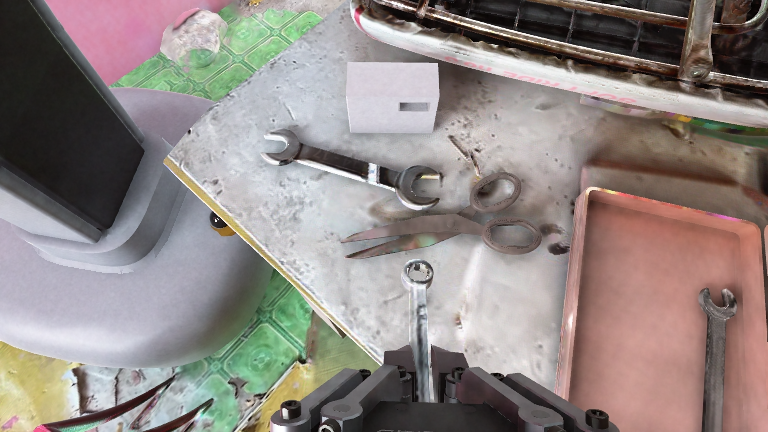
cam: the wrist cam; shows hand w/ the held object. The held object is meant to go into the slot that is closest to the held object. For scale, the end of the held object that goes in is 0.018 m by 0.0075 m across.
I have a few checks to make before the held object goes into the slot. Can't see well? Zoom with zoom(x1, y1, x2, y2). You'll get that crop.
zoom(160, 20, 550, 410)
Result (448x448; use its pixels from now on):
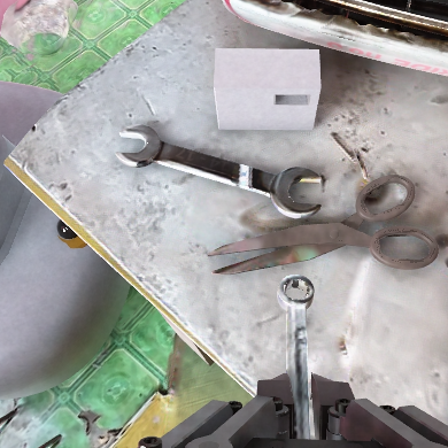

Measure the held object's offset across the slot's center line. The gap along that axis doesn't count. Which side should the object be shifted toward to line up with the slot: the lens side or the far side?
the far side

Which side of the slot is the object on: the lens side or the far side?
the lens side

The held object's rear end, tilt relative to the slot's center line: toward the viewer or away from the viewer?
toward

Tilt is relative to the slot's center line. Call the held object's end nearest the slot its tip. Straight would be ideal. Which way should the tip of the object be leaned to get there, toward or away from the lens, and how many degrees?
Toward the lens, 18°

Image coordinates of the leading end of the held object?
[295, 278]

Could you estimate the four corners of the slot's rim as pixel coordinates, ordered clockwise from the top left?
[275, 94], [309, 95], [307, 104], [275, 104]

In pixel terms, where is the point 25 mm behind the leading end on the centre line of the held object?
[297, 322]

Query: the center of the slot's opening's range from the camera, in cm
32.0 cm

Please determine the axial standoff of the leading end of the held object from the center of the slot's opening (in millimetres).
118.1

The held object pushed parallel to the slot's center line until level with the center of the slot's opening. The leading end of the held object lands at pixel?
[291, 86]

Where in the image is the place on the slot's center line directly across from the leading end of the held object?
[295, 285]
